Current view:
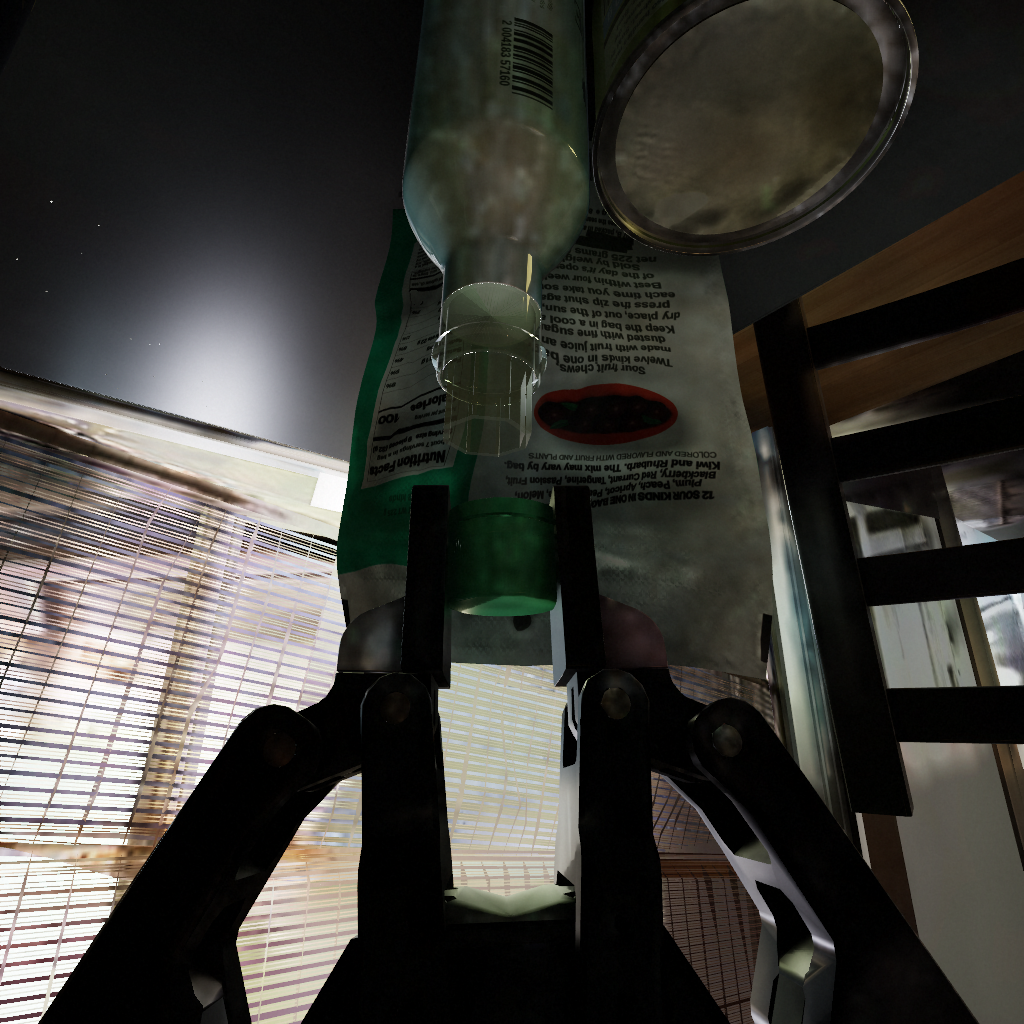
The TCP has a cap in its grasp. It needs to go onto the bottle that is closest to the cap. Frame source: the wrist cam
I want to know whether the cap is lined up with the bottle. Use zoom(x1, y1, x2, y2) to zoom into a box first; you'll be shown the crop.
zoom(340, 360, 620, 640)
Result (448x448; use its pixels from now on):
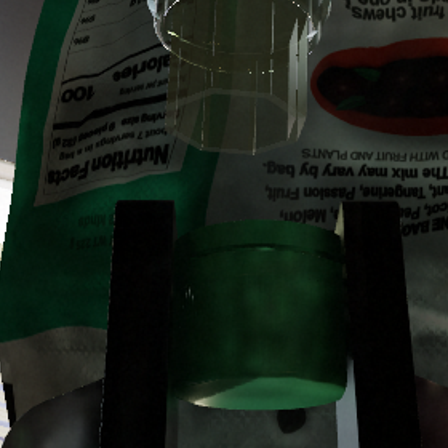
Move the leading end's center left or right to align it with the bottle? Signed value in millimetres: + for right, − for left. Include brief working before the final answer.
Leading end at (261, 251), bottle at (234, 123)
Gap along the axis ≈ 16.8 mm
Pushed straight on, it lands at (264, 141)
Its miss has a component of 30.9 px right
Scale that way ≈ 7.12 px/mm
Offset = 30.9 / 7.12 = 4.3 mm
So: -4.3
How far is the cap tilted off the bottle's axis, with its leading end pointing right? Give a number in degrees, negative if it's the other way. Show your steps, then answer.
Leading end at (261, 251)
10 mm back along its center line: (261, 322)
If it were straight, that would be at (258, 322)
The difference has a component of 2.0 px right
At about 7.5 px/mm, that's 2.0 / 7.5 = 0.3 mm
Its back end leans asin(0.3 / 10) = 2° that way, so its leading end points left
So: -2
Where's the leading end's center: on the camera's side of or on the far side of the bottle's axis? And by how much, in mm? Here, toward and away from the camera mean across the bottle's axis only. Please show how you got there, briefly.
Leading end at (261, 251), bottle at (234, 123)
Gap along the axis ≈ 16.8 mm
Pushed straight on, it lands at (264, 141)
Its miss has a component of 15.9 px away from the camera
Scale that way ≈ 3.21 px/mm
Offset = 15.9 / 3.21 = 5.0 mm
So: Far side, 5.0 mm
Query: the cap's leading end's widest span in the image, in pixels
179 px
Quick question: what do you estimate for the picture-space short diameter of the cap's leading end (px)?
60 px
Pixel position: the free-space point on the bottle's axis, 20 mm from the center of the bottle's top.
(228, 261)
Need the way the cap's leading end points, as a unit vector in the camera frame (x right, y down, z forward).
[0.00, -0.94, 0.35]
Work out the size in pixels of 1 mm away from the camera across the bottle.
3.3
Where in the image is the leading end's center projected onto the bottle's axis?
(229, 238)
